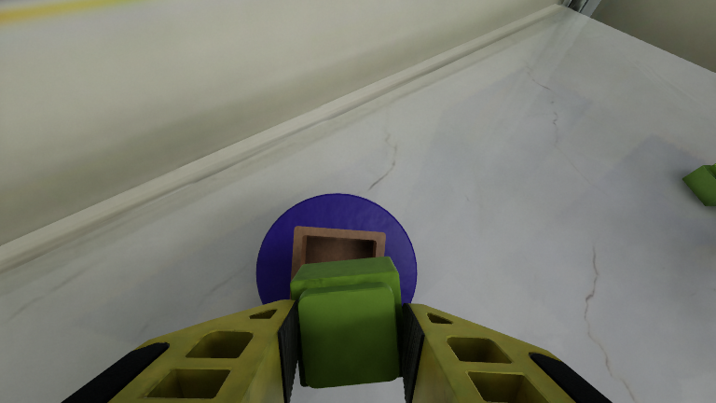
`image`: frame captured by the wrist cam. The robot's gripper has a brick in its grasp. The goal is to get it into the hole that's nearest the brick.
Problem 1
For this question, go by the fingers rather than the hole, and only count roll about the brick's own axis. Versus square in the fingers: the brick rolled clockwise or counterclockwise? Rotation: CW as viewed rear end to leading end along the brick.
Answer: Counterclockwise
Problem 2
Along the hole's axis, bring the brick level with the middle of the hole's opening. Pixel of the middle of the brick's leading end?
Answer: [350, 278]
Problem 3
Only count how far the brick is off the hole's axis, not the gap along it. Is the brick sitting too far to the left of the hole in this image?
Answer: No
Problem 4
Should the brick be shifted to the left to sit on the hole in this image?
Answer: Yes
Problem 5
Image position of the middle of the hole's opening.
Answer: [337, 274]
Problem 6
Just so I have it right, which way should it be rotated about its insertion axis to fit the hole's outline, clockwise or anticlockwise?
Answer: Clockwise
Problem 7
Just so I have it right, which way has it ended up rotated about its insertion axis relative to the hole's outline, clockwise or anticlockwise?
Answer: Anticlockwise
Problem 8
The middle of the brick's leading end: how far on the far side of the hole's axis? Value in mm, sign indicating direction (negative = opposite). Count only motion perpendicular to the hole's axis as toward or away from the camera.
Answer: 2
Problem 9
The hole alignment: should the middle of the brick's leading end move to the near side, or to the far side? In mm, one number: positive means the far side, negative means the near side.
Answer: -2
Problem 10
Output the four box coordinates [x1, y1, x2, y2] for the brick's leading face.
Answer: [300, 255, 398, 351]
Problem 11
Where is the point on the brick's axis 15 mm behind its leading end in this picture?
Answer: [349, 323]
